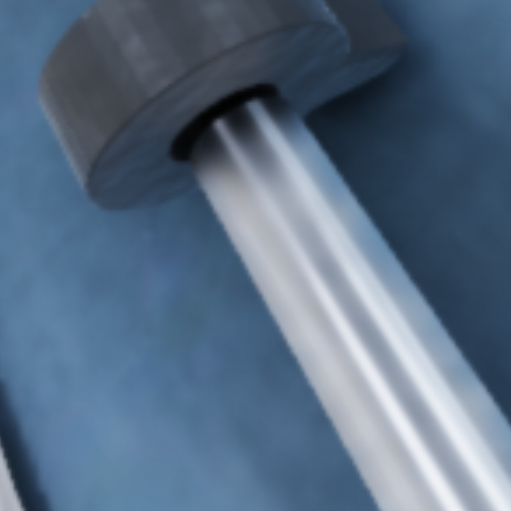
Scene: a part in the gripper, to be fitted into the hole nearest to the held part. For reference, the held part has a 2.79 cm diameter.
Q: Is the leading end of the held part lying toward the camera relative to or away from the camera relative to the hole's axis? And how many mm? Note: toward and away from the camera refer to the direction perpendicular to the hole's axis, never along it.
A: Can't tell exactly from this view: probably between 5.0 mm toward and 6.0 mm away. I'd look again from closer, or from another side.

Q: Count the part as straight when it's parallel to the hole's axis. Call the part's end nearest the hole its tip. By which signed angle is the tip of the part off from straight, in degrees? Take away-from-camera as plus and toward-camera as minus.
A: +8°

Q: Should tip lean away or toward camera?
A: toward

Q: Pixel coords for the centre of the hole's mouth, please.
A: (225, 123)

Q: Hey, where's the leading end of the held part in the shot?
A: (241, 135)

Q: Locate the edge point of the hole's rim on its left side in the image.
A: (171, 158)

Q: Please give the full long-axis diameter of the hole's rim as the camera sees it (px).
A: 128

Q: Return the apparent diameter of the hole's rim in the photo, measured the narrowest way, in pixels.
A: 43

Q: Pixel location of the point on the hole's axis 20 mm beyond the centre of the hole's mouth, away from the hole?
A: (269, 195)

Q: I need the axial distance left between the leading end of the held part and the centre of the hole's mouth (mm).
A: 3.9

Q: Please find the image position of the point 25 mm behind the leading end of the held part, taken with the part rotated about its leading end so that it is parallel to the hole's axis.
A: (299, 226)

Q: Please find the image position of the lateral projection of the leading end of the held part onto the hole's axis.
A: (233, 136)

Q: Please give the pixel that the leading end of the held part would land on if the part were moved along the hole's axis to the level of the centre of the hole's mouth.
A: (233, 122)
